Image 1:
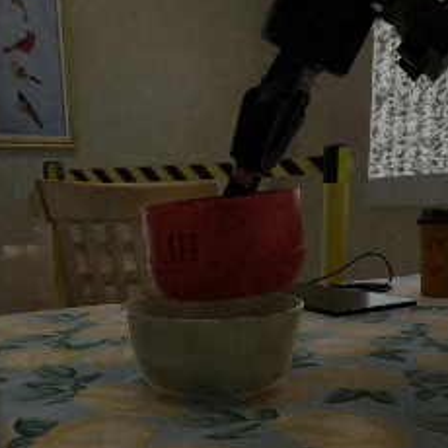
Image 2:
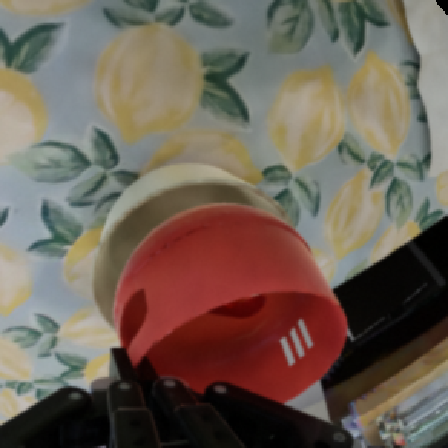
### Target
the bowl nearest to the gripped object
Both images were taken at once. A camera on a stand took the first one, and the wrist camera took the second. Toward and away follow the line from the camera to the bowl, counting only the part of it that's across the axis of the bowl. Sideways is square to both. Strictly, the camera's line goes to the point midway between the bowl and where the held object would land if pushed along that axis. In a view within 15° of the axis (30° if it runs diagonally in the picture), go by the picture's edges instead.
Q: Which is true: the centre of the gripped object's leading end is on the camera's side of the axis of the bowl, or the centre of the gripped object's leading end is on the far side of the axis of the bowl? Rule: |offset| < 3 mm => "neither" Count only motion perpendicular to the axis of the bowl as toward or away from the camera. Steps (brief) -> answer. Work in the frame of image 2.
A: Image 2: leading end at (208, 278), bowl at (200, 282)
Image 1: leading end at (228, 287), bowl at (211, 302)
Let g be the gap along the axis, d the offset away from image 2's camera, and s the offset to the right in image 2
s ≈ 5.4 mm
In image 2 it looks -0.9 mm out along the axis: 0.67 g + 0.74 d - 0.01 s = -0.9
In image 1 it looks 11.7 mm out along the axis: 0.99 g - 0.04 d - 0.16 s = 11.7
Solving: g = 12.2 mm, d = -12.2 mm
Answer: Camera's side

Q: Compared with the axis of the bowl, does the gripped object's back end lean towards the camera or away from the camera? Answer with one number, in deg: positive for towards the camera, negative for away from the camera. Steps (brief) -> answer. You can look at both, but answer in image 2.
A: Leading end at (208, 278)
50 mm back along its center line: (232, 345)
If it were straight, that would be at (230, 341)
The difference has a component of 5.0 px away from the camera
At about 1.18 px/mm, that's 5.0 / 1.18 = 4.2 mm
Its back end leans asin(4.2 / 50) = 5° that way, so its leading end points towards the camera
Answer: -5
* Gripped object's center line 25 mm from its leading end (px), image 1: (225, 256)
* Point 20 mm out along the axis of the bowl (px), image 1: (211, 277)
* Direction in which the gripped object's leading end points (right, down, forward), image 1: [0.11, 0.96, 0.27]
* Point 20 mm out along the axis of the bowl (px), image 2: (208, 303)
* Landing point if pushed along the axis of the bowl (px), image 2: (203, 266)
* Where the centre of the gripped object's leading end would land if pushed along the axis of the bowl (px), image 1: (228, 303)
